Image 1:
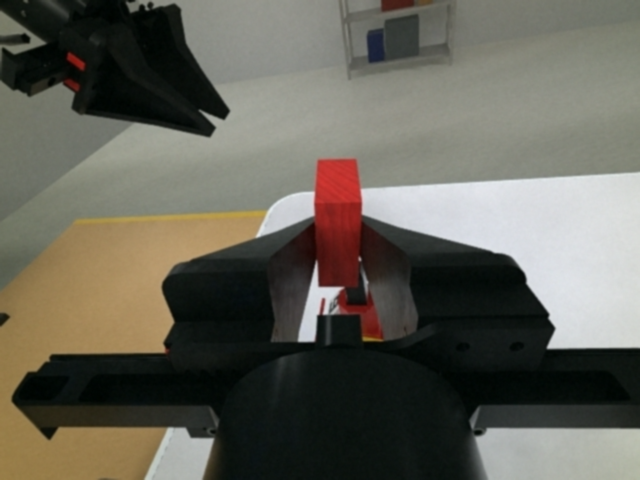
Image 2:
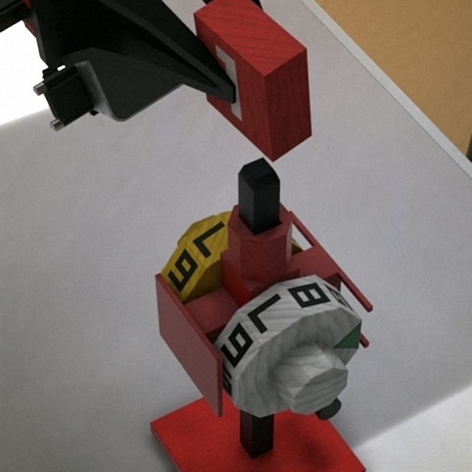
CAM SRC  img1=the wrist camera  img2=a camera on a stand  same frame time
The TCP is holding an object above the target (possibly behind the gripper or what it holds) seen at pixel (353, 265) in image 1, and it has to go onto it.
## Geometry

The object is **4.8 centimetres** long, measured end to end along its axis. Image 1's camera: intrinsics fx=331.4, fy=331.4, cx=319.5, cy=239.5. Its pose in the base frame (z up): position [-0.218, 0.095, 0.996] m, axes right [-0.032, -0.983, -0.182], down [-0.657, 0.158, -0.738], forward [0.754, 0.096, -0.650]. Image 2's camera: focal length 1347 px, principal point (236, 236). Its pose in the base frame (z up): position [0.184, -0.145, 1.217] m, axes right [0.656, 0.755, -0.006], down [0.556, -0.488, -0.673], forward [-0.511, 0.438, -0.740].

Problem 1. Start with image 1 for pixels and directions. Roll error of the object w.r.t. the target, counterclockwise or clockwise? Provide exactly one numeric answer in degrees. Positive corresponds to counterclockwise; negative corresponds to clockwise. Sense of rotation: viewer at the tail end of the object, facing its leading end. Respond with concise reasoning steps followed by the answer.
Across its leading end, its midline runs from (319, 260) to (355, 259)
Matched to the target, that would run from (320, 257) to (355, 262)
So it's rolled about 13° counterclockwise
So: 13
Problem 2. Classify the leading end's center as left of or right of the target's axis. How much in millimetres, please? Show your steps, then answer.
Leading end at (337, 260), target at (353, 265)
Gap along the axis ≈ 15.1 mm
Pushed straight on, it lands at (341, 278)
Its miss has a component of 13.8 px left
Scale that way ≈ 1.77 px/mm
Offset = 13.8 / 1.77 = 7.8 mm
So: Left, 7.8 mm
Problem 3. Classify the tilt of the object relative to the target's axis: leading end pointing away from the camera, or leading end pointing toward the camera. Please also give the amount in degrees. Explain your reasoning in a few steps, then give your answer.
If it were straight, the object would be seen about 45° from end-on
It's seen about 48° from end-on
Its tail end leans 48 - 45 = 3° away from the camera, so its leading end points toward the camera
So: Toward, 3°
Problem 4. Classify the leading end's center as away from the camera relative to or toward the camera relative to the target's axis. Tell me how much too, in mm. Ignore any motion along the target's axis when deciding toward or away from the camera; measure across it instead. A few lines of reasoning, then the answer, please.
Image 1: leading end at (337, 260), target at (353, 265)
Image 2: leading end at (258, 118), target at (259, 168)
Let g be the gap along the axis, d the offset away from image 1's camera, and s the offset to the right in image 1
s ≈ -7.8 mm
In image 1 it looks 4.3 mm out along the axis: 0.69 g + 0.72 d + 0.02 s = 4.3
In image 2 it looks 18.7 mm out along the axis: 0.71 g - 0.5 d - 0.49 s = 18.7
Solving: g = 15.1 mm, d = -8.3 mm
So: Toward, 8.3 mm
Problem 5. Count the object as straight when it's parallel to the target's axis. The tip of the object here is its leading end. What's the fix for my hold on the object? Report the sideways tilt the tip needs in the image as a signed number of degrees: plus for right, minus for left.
9°
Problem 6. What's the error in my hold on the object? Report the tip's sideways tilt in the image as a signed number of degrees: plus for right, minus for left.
-9°
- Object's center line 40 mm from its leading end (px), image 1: (337, 194)
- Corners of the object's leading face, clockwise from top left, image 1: (320, 237), (353, 236), (357, 287), (318, 287)
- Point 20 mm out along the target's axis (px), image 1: (348, 240)
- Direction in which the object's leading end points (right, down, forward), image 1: [0.03, 0.79, 0.62]
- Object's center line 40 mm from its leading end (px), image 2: (250, 45)
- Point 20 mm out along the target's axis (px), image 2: (259, 129)
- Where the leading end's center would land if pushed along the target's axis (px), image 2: (258, 147)
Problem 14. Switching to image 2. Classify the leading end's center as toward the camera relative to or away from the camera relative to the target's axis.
Away
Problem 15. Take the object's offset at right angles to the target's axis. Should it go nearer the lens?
Yes
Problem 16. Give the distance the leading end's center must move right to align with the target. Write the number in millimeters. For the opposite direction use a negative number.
0.3
